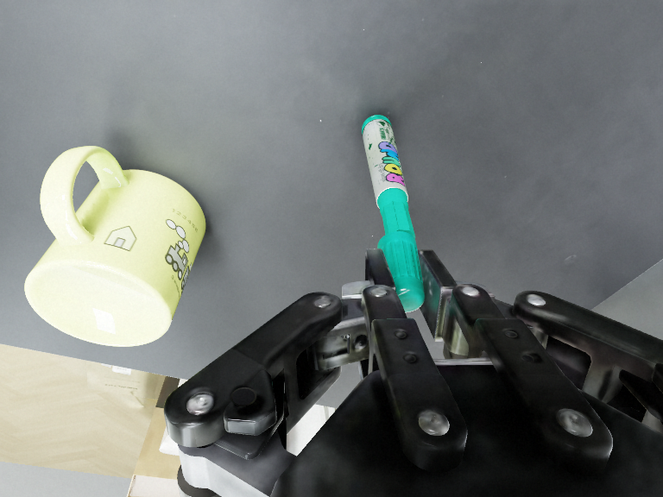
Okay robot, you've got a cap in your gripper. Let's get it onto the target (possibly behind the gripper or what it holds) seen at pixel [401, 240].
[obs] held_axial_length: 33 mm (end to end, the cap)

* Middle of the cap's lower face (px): (396, 245)
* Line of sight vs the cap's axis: 44°
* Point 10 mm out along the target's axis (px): (404, 255)
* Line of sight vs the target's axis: 42°
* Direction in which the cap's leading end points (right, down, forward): [0.01, -0.69, 0.73]
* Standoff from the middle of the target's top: 4.5 mm
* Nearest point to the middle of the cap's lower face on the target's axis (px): (402, 246)
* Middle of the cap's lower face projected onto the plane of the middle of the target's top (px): (394, 238)
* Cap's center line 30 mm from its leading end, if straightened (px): (406, 297)
